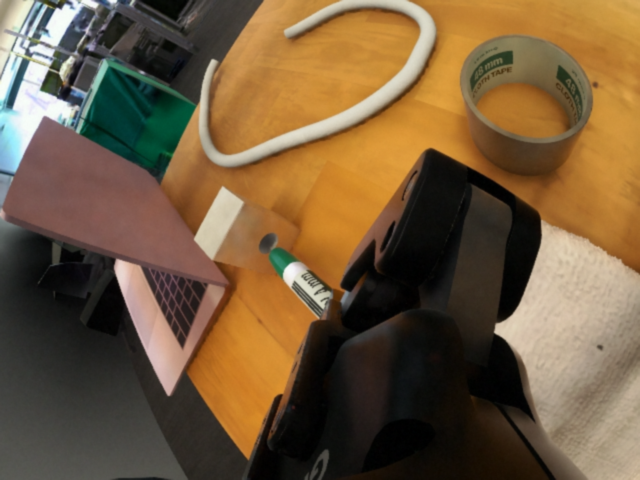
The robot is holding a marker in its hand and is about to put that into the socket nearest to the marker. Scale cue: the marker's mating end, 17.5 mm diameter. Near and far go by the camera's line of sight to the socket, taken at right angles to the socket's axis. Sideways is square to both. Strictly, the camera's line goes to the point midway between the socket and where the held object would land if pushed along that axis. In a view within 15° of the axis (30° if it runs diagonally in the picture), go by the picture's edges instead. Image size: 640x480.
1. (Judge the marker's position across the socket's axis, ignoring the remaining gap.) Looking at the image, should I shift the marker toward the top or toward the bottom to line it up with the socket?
Shift it toward the top of the image.

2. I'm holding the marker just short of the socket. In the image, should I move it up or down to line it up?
up

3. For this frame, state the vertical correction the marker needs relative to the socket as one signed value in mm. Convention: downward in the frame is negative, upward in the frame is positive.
+3.0 mm

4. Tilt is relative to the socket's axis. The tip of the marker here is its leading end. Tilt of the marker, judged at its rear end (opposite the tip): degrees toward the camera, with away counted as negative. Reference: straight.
21°

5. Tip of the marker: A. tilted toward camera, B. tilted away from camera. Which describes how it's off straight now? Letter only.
B
